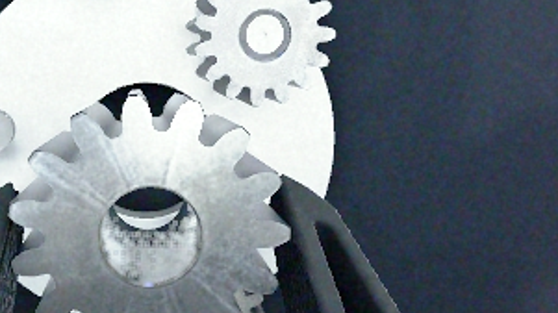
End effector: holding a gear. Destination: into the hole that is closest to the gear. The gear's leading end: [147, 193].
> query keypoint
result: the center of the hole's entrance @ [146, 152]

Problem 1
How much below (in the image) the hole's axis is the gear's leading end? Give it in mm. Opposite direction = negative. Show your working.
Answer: Leading end at [147, 193], hole at [146, 152]
Gap along the axis ≈ 71.0 mm
Pushed straight in, it lands at [143, 132]
Its miss has a component of 20.6 px toward the top of the picture
Scale that way ≈ 2.75 px/mm
Offset = 20.6 / 2.75 = 7.5 mm
Answer: -7.5
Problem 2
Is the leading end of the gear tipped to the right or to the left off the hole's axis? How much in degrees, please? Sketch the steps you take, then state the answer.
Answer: Leading end at [147, 193]
20 mm back along its center line: [149, 223]
If it were straight, that would be at [150, 231]
The difference has a component of 0.5 px to the left
At about 6.2 px/mm, that's 0.5 / 6.2 = 0.1 mm
Its tail end leans asin(0.1 / 20) = 0° that way
Answer: 0 degrees
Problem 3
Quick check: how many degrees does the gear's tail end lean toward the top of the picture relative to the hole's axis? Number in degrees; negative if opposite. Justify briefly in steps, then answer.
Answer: Leading end at [147, 193]
20 mm back along its center line: [149, 223]
If it were straight, that would be at [150, 231]
The difference has a component of 7.4 px toward the top of the picture
At about 5.86 px/mm, that's 7.4 / 5.86 = 1.3 mm
Its tail end leans asin(1.3 / 20) = 4° that way, so its leading end points toward the bottom of the picture
Answer: 4
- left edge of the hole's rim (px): [75, 153]
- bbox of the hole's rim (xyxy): [76, 82, 216, 218]
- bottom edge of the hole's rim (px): [146, 219]
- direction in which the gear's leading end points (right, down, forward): [-0.04, -0.12, 0.99]
